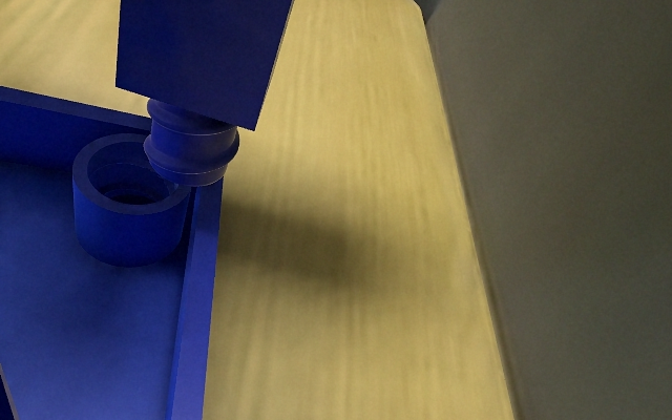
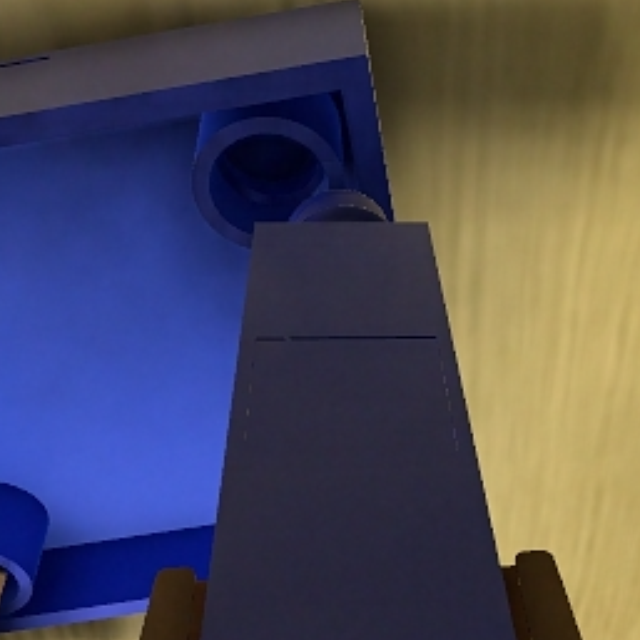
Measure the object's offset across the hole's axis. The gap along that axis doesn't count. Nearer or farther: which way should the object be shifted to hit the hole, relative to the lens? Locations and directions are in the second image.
Nearer
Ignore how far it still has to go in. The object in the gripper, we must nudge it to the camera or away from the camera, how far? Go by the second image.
To the camera, 3 mm.
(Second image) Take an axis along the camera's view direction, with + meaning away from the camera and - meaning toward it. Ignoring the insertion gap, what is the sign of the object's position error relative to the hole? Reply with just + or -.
+
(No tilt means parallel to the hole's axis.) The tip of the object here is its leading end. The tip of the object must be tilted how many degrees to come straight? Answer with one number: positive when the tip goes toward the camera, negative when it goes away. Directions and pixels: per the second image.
+7°
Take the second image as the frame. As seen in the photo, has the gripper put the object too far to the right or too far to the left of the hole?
It has put it too far to the right.
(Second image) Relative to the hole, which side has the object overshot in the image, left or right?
Right
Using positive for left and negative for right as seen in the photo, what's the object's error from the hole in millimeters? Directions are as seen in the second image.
-14 mm
